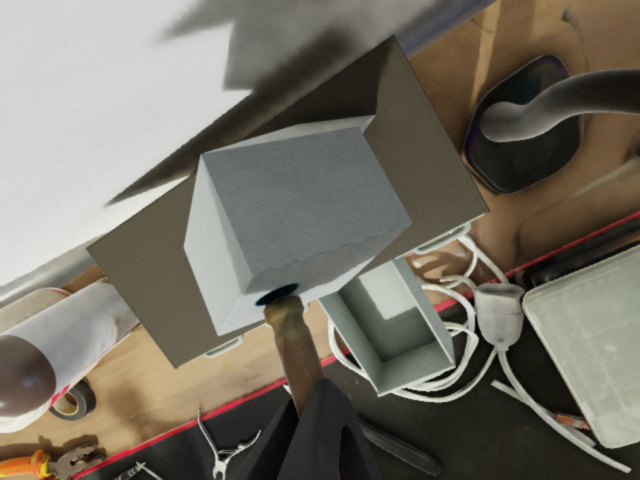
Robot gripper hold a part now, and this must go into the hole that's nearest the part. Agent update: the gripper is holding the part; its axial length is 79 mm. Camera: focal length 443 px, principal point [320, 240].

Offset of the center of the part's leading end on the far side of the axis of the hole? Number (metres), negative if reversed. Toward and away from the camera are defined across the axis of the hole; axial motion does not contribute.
0.009
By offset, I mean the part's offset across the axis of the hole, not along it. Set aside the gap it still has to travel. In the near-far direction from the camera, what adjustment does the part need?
Move it nearer the camera.
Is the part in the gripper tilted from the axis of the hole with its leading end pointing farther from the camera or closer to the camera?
farther
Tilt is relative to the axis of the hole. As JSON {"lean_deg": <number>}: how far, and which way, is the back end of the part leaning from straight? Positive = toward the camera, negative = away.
{"lean_deg": 8}
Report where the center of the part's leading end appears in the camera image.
[280, 302]
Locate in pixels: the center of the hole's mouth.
[277, 294]
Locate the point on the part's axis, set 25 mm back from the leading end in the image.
[306, 370]
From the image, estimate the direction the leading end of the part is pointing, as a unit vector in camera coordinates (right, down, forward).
[-0.37, -0.83, 0.41]
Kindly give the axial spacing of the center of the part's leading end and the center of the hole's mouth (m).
0.001 m
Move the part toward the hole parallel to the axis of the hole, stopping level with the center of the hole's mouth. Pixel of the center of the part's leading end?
[279, 299]
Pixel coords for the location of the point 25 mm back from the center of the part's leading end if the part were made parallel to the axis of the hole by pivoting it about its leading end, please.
[310, 370]
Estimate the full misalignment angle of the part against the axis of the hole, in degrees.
9 degrees
